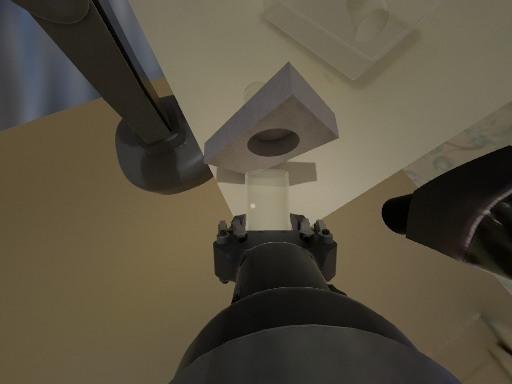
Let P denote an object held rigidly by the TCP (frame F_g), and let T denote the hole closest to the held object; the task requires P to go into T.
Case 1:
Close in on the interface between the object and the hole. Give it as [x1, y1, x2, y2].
[200, 80, 360, 240]
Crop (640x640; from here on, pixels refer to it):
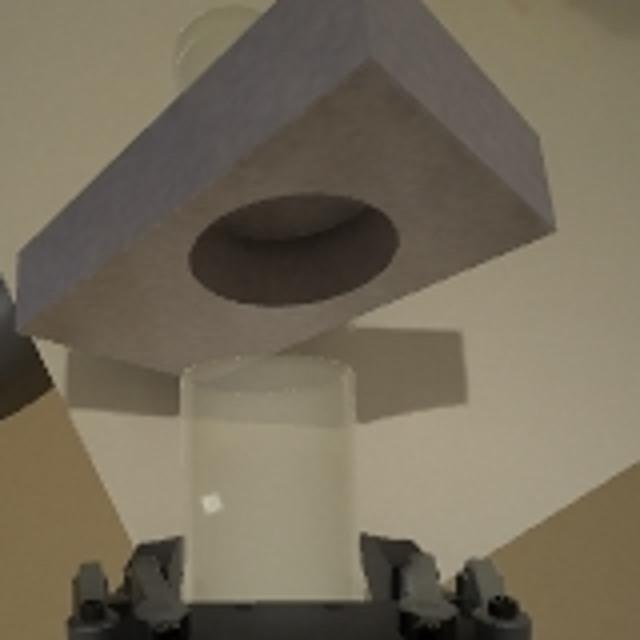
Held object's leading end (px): (266, 376)
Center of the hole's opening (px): (292, 259)
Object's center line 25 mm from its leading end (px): (267, 443)
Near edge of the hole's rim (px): (291, 194)
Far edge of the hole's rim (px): (293, 306)
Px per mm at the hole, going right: 3.1
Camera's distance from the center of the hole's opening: 21.1 cm
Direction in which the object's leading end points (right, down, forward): [-0.02, -0.99, 0.11]
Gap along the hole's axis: 26.5 mm
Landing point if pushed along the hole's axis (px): (261, 310)
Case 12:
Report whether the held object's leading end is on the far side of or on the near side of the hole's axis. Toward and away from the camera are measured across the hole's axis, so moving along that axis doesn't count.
Far side
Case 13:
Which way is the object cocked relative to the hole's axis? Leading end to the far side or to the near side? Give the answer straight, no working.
Near side
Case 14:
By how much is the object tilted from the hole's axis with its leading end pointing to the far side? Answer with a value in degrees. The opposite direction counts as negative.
-7
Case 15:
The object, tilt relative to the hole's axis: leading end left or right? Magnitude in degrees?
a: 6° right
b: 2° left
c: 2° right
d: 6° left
c
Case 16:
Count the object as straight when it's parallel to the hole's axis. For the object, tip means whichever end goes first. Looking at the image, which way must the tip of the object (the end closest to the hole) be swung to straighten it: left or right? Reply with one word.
left
